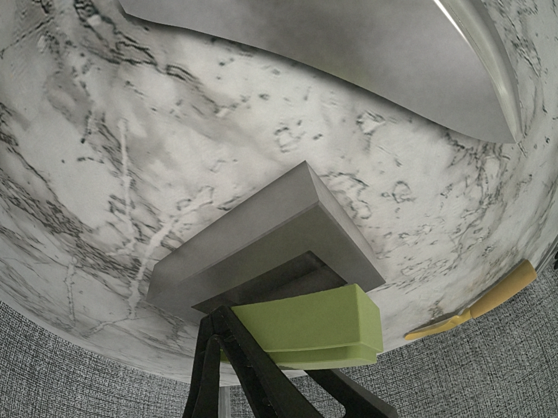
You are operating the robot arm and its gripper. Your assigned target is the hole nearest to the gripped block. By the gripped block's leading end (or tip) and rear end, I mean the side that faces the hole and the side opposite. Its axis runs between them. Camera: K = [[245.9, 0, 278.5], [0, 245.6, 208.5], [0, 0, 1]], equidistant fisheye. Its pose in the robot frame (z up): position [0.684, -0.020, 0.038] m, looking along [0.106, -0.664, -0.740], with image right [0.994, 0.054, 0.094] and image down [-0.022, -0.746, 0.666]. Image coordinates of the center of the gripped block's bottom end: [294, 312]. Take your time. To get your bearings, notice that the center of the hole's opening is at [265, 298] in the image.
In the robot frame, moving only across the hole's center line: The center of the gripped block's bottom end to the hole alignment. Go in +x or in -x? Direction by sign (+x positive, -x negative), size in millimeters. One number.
-11.4

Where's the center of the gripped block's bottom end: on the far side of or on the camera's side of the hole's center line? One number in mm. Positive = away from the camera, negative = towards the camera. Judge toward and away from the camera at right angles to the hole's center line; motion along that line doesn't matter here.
-0.5

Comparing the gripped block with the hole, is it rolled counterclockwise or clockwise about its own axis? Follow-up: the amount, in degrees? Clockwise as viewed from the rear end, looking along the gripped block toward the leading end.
Clockwise, 3°

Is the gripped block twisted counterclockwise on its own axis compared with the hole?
No

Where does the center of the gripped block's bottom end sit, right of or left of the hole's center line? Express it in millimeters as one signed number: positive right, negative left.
11.5

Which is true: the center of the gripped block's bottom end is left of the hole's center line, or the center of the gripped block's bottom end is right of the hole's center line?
Right

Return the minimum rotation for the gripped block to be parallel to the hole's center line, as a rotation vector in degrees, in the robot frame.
[-7, 8, 0]

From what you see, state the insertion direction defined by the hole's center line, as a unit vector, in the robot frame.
[0.00, 0.00, -1.00]

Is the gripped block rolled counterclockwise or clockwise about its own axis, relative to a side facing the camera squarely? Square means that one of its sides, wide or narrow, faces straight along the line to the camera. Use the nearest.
Counterclockwise

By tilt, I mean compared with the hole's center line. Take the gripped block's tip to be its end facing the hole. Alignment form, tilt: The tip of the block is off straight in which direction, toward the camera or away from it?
The tip is off straight by 6° toward the camera.

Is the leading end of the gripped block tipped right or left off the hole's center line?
Right

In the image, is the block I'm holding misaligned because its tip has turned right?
Yes
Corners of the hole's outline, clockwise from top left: [190, 307], [309, 249], [348, 283], [239, 326]
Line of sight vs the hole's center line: 63°
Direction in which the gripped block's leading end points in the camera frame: [0.06, -0.75, 0.66]
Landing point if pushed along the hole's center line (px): [292, 295]
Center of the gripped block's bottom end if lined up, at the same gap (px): [267, 315]
